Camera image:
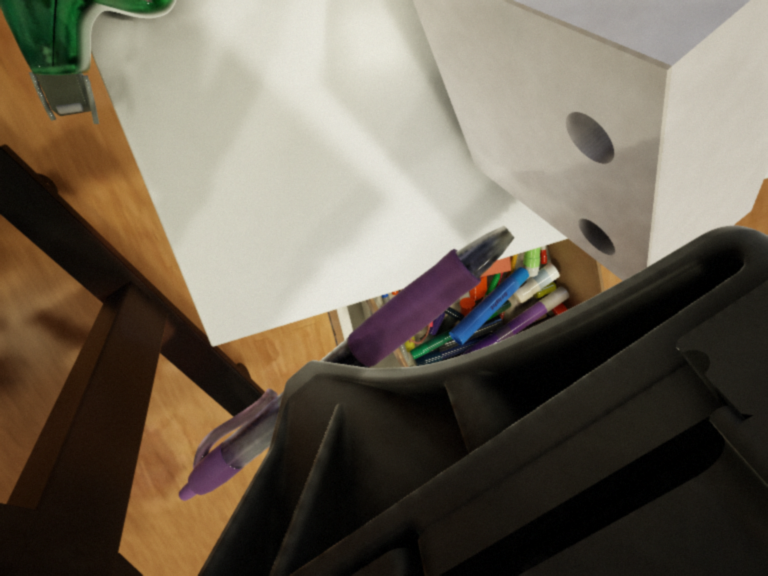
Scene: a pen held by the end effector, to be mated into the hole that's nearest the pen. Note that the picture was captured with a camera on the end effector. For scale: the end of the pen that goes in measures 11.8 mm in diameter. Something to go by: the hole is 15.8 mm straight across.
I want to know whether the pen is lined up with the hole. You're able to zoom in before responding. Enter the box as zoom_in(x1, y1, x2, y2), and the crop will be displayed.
zoom_in(390, 100, 720, 430)
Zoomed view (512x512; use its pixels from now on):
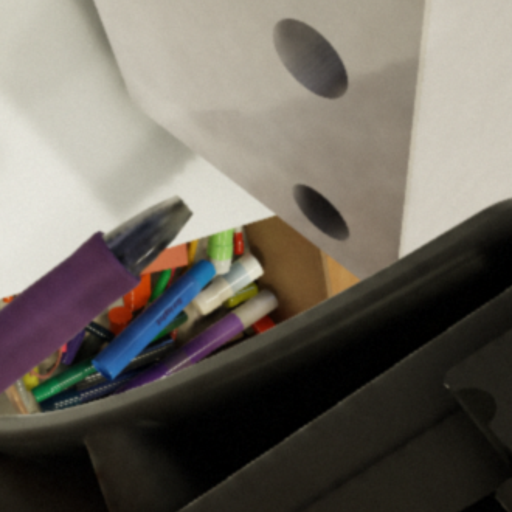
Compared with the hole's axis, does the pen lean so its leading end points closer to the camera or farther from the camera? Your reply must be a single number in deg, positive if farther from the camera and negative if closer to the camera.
-17
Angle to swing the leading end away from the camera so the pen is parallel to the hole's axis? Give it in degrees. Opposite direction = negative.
+17
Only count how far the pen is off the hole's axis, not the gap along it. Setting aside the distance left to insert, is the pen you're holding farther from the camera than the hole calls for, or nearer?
Farther
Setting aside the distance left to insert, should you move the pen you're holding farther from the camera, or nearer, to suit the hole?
Nearer
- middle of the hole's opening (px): (309, 59)
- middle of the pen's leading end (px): (185, 203)
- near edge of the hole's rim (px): (328, 41)
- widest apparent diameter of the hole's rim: 98 px
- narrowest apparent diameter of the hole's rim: 49 px
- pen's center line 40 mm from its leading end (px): (9, 346)
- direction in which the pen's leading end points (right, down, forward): [0.72, -0.61, -0.32]
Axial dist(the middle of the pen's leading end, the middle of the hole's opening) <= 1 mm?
no
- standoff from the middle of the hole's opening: 0.0290 m
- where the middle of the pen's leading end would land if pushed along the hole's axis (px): (322, 88)
